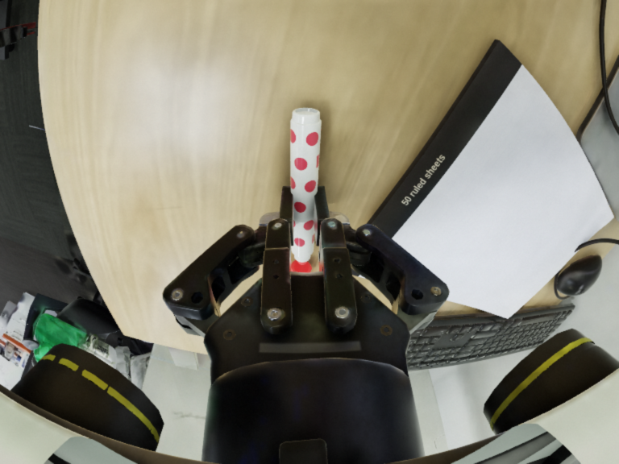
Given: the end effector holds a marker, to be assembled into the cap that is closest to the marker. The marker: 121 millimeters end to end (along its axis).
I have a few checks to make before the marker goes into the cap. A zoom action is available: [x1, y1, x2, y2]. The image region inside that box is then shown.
[250, 200, 350, 300]
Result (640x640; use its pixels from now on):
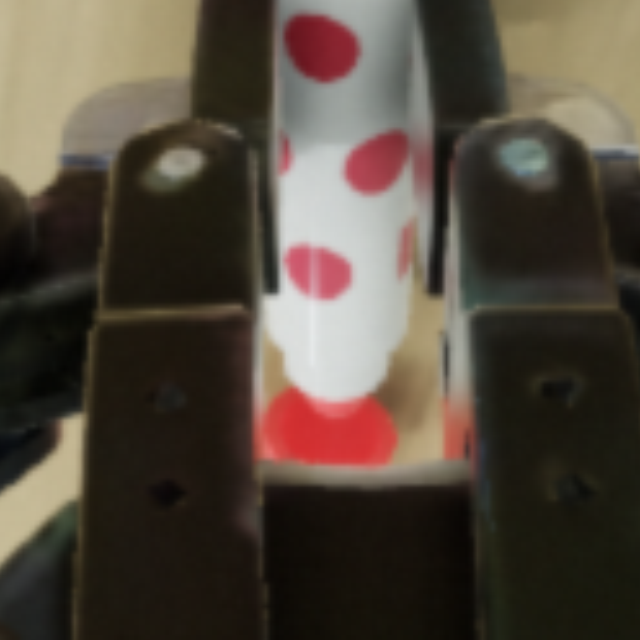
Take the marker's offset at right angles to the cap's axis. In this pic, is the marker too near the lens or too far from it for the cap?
Too near
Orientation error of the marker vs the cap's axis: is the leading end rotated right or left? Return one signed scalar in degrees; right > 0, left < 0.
9
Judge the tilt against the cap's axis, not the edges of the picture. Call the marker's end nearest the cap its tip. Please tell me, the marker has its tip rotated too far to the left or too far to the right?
Too far to the right.
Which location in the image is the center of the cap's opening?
(330, 430)
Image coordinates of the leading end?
(334, 403)
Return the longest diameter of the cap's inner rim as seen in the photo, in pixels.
103
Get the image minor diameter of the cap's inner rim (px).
76
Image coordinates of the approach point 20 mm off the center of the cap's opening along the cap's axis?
(357, 324)
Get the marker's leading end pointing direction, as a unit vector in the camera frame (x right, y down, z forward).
[-0.03, 0.75, 0.67]
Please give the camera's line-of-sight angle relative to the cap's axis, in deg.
42
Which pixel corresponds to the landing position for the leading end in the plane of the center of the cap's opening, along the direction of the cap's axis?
(324, 446)
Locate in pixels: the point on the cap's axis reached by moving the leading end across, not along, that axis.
(341, 387)
